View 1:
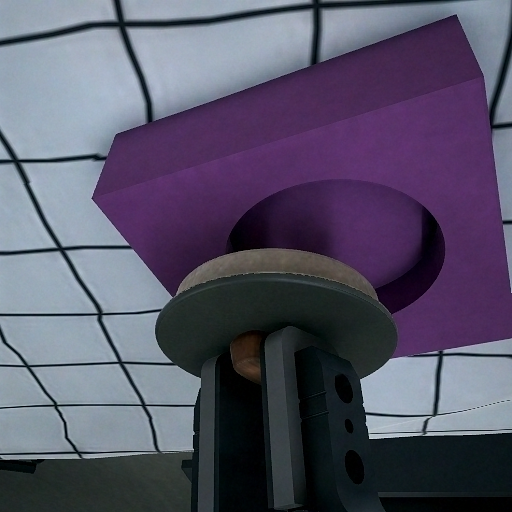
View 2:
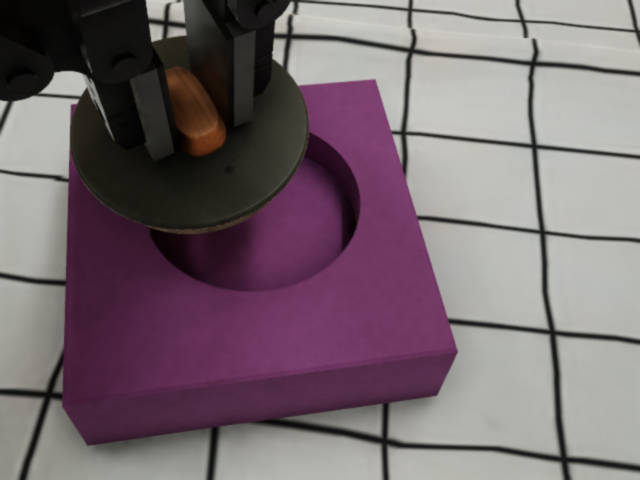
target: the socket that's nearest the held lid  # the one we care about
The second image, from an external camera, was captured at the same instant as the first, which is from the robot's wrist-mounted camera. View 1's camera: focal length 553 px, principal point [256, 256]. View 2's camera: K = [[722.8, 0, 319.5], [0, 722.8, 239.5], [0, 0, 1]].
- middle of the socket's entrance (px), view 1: [332, 263]
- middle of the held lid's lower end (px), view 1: [276, 306]
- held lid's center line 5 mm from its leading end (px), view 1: [275, 323]
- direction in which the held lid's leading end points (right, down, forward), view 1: [0.05, -0.81, 0.59]
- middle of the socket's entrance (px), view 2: [253, 198]
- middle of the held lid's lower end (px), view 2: [195, 149]
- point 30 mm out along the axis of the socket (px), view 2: [250, 125]
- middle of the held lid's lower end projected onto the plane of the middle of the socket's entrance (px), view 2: [201, 186]
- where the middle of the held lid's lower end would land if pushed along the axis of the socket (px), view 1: [277, 261]

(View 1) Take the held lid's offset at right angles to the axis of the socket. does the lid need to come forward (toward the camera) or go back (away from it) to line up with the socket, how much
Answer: back, 1.3 mm

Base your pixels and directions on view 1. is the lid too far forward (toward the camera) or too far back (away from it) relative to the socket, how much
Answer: too far forward, 1.3 mm

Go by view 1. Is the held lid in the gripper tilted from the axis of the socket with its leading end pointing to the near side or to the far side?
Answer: near side

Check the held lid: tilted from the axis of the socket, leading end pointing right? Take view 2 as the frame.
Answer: yes

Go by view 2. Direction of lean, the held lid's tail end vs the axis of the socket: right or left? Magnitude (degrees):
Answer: left, 2°
